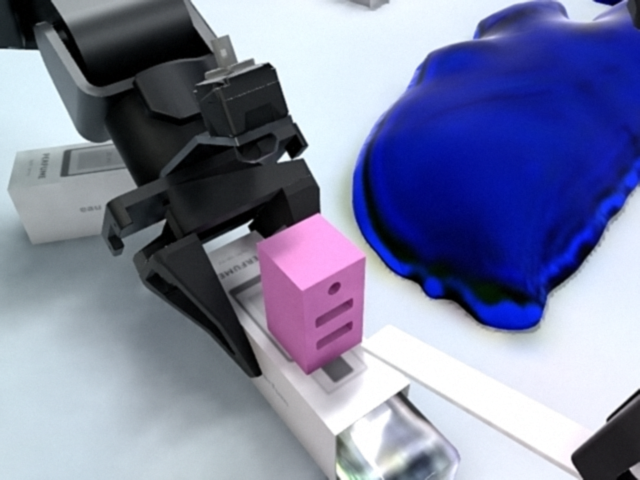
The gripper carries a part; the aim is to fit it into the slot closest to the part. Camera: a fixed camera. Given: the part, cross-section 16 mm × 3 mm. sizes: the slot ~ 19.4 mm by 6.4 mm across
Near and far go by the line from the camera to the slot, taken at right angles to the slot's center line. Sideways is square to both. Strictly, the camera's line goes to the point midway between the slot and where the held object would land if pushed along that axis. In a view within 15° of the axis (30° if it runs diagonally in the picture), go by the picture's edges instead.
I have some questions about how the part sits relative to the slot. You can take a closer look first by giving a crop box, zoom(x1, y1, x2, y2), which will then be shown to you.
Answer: zoom(300, 200, 580, 480)
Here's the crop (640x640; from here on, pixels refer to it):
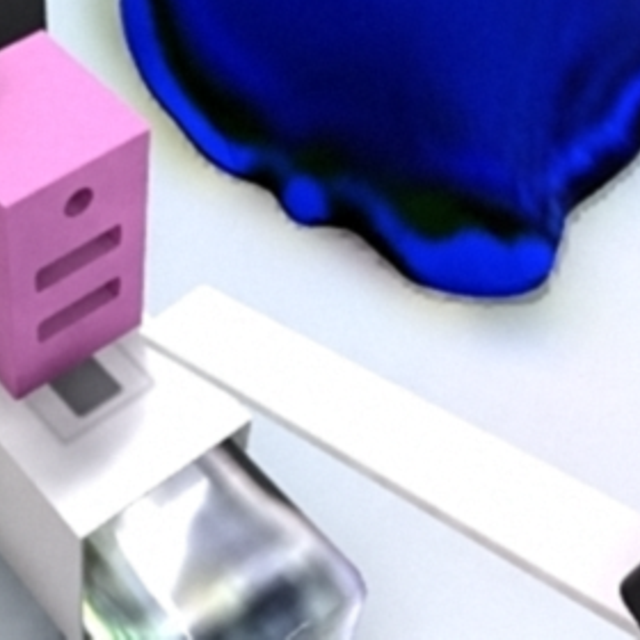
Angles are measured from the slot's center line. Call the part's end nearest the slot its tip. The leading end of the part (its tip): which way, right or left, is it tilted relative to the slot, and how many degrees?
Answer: Left, 12.1°
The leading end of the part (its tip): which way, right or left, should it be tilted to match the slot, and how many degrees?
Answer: Right, 12.1°
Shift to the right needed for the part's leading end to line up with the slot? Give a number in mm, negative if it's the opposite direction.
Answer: -4.8
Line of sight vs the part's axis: 50.4 degrees
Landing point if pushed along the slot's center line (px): (101, 242)
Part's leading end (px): (172, 312)
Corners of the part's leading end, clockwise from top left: (136, 330), (203, 282), (206, 296), (139, 344)
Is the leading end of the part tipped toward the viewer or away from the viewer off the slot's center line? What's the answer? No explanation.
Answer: Away
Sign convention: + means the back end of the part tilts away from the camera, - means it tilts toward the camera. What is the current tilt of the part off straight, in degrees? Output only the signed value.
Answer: -14.1
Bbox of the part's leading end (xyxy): [136, 282, 206, 344]
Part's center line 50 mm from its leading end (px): (405, 443)
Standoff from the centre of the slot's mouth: 19.9 mm
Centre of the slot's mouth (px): (79, 258)
